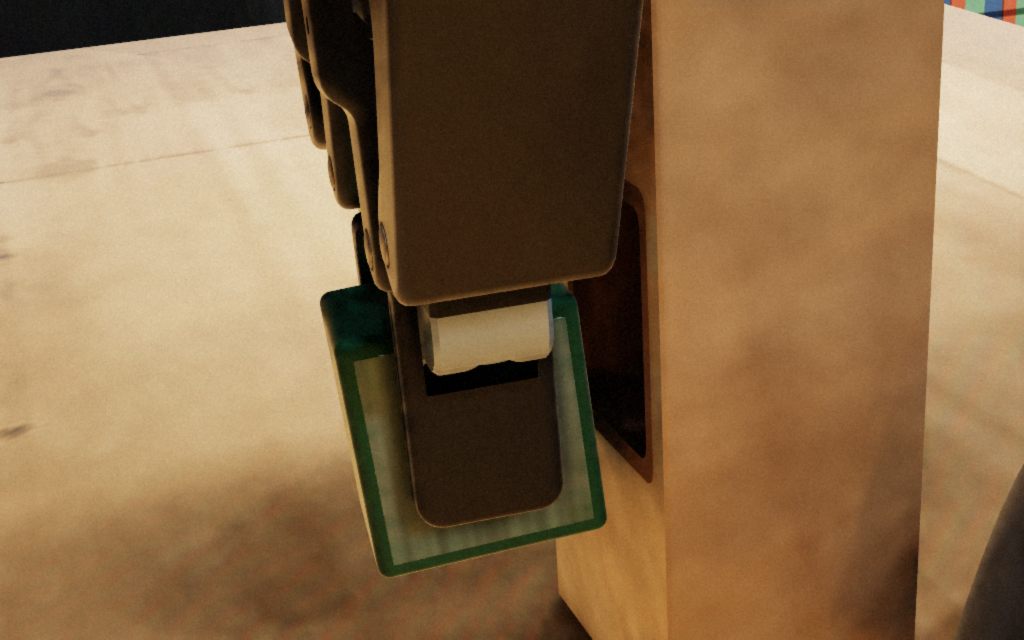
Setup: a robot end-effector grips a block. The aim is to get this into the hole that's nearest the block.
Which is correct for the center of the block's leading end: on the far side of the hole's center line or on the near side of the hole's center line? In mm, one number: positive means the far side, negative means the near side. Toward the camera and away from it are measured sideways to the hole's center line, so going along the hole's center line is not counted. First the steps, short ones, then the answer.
Leading end at [574, 384], hole at [606, 309]
Gap along the axis ≈ 5.5 mm
Pushed straight in, it lands at [606, 377]
Its miss has a component of 13.0 px to the far side
Scale that way ≈ 2.22 px/mm
Offset = 13.0 / 2.22 = 5.9 mm
So: +5.9

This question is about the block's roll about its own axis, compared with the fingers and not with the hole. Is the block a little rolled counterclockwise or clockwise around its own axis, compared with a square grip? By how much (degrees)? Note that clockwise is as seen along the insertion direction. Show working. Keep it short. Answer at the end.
Across its leading end, its midline runs from [557, 268] to [589, 494]
Square in the fingers, that would run from [558, 269] to [589, 493]
So it's rolled about 1° counterclockwise
So: counterclockwise, 1°

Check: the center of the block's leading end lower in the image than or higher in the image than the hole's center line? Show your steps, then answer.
Leading end at [574, 384], hole at [606, 309]
Gap along the axis ≈ 5.5 mm
Pushed straight in, it lands at [606, 377]
Its miss has a component of 66.8 px toward the bottom of the picture
Scale that way ≈ 6.41 px/mm
Offset = 66.8 / 6.41 = 10.4 mm
So: lower

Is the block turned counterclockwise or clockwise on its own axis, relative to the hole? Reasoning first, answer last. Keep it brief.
Across its leading end, its midline runs from [557, 268] to [589, 494]
Matched to the hole, that would run from [559, 270] to [588, 491]
So it's rolled about 3° counterclockwise
So: counterclockwise

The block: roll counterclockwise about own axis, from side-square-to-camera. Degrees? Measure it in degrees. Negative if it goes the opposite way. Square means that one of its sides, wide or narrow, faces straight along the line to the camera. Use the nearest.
-24

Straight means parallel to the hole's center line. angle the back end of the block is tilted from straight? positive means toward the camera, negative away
-9°
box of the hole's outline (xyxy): [566, 161, 646, 463]
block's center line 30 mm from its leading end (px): [386, 426]
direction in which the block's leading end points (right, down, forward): [0.97, -0.21, 0.14]
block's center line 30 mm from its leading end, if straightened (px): [390, 424]
